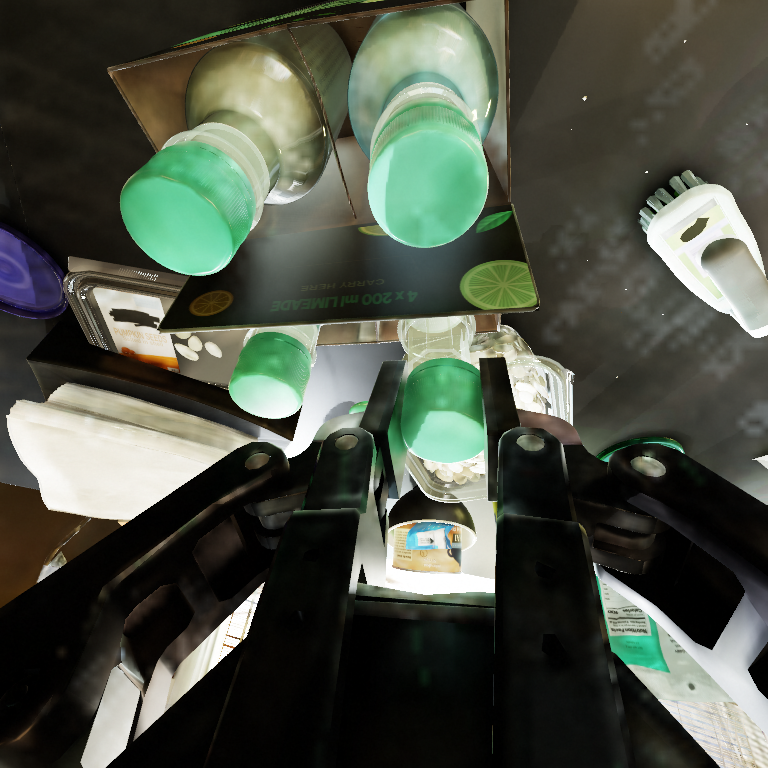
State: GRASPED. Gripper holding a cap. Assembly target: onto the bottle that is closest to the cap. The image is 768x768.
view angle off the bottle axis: 46°
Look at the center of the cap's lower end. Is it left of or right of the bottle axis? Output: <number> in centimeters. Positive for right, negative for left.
+0.2
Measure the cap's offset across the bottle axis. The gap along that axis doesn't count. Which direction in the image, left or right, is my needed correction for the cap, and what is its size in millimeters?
Left, 2 mm
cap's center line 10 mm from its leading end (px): [444, 412]
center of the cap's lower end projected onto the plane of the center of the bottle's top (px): [445, 376]
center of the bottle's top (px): [438, 371]
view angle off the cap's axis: 44°
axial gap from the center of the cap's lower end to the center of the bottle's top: 0.5 cm
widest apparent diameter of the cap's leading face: 81 px
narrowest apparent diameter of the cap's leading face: 58 px
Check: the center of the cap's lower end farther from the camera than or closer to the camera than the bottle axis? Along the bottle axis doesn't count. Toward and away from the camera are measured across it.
farther
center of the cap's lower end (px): [445, 388]
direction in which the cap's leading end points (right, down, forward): [0.15, -0.68, 0.71]
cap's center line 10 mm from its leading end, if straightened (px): [447, 414]
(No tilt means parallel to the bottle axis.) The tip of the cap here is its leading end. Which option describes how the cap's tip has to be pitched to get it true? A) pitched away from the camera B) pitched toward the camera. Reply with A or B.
B
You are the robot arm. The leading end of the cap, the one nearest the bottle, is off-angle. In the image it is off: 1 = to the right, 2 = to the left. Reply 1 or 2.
1
